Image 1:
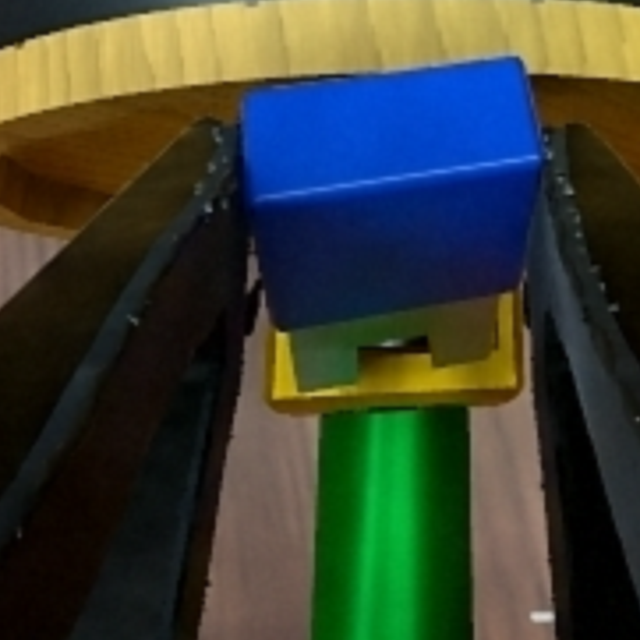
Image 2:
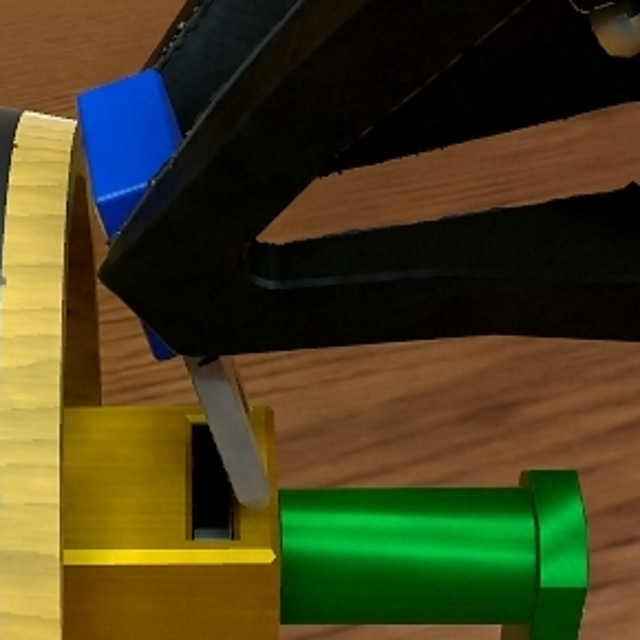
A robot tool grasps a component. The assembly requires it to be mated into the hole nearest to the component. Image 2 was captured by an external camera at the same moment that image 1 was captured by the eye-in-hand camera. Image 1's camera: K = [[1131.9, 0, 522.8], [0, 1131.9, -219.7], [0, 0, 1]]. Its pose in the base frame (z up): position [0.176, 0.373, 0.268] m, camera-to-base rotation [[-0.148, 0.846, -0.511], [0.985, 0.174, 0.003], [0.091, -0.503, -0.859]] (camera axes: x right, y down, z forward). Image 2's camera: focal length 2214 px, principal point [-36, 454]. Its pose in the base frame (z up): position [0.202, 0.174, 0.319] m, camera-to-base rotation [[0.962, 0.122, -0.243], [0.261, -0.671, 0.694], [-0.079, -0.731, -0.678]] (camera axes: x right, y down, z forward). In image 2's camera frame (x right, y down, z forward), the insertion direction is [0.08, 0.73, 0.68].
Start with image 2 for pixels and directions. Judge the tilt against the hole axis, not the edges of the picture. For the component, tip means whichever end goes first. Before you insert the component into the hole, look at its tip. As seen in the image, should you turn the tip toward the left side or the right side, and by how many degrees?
The left side, 16 degrees
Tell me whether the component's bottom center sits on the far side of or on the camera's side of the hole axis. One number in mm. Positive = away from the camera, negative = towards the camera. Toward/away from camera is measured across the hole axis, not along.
0
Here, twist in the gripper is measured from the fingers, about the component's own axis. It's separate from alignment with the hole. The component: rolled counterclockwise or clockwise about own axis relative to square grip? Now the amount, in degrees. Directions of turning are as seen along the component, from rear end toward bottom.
10° counterclockwise
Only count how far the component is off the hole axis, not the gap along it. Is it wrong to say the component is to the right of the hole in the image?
No
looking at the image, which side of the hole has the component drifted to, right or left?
right
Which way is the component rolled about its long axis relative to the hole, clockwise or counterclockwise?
counterclockwise
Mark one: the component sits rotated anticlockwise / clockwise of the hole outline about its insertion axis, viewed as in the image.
anticlockwise
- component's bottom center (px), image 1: [393, 366]
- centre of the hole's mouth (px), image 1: [396, 322]
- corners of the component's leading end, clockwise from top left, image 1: [301, 368], [479, 335], [484, 364], [303, 398]
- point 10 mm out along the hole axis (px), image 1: [395, 312]
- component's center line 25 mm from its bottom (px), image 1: [393, 267]
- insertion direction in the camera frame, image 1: [-0.09, 0.50, 0.86]
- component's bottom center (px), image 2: [248, 461]
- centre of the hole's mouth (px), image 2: [211, 475]
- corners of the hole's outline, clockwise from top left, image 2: [188, 417], [232, 416], [235, 536], [189, 536]
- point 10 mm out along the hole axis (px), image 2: [211, 414]
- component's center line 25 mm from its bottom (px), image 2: [191, 308]
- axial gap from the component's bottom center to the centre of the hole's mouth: 2 mm
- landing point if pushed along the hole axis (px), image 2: [248, 475]
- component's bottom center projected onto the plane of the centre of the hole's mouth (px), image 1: [394, 367]
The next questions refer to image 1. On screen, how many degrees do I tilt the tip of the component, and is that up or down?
16°, up
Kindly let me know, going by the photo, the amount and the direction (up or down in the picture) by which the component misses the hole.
Down, 4 mm
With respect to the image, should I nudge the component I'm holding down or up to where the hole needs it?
up
